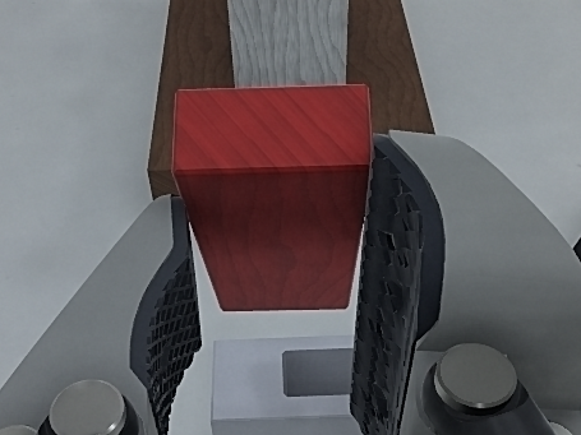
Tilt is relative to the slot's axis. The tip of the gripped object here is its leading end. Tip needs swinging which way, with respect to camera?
Toward the camera.

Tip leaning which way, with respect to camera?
Away from the camera.

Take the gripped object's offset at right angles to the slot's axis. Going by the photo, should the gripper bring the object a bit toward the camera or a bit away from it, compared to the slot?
A bit away from the camera, 3 mm.

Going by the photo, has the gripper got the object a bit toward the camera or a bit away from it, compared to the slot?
A bit toward the camera, 3 mm.

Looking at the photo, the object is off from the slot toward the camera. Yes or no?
Yes

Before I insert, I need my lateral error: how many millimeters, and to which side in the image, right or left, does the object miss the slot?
15 mm, left

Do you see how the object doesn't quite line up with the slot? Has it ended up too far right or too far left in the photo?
It's ended up too far left.

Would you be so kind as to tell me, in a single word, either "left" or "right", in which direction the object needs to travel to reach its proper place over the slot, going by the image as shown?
right

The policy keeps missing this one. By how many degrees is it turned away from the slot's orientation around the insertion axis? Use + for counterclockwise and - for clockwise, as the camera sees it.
-2°

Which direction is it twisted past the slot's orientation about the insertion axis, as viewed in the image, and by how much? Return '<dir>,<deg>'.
clockwise,2
